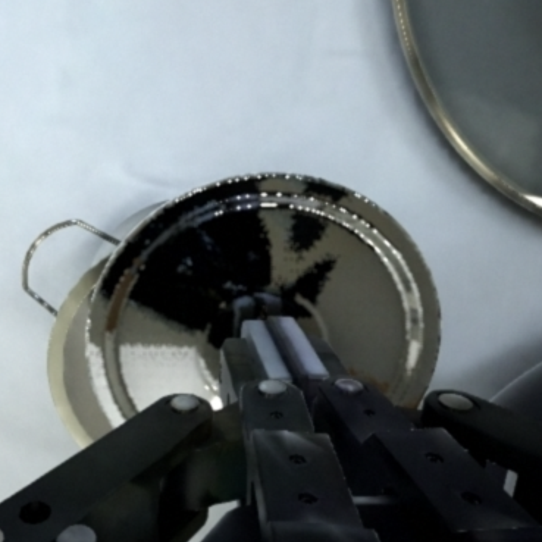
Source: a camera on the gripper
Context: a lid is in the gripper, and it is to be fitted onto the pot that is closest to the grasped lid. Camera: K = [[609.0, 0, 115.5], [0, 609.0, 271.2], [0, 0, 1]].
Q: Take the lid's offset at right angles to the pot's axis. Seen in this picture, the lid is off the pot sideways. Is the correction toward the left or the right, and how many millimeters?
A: Toward the left, 20 mm
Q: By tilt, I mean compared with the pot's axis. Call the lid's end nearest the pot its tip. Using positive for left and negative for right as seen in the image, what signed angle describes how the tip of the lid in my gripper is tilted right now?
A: 3°
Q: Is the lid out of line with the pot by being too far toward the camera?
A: Yes
